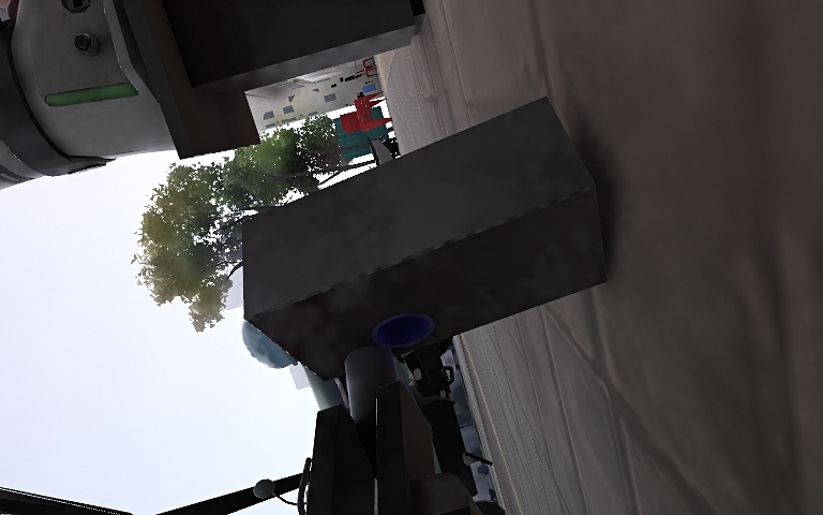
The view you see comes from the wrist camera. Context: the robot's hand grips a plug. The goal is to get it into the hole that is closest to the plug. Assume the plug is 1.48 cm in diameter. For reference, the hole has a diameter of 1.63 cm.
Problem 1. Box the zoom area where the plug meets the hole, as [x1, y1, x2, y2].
[240, 260, 430, 450]
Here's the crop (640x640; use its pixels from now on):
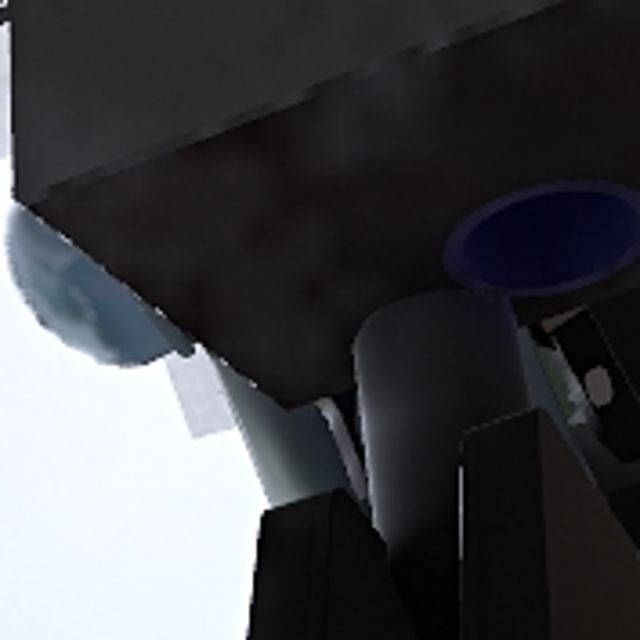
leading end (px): [434, 315]
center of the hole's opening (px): [551, 241]
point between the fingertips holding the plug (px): [458, 547]
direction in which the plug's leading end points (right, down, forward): [-0.18, -0.78, 0.60]
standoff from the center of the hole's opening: 3.3 mm
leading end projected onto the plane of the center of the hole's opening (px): [428, 283]
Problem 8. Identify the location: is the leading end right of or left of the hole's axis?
left
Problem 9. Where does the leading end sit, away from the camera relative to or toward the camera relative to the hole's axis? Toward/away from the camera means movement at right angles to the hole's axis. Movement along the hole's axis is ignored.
away
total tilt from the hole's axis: 1°
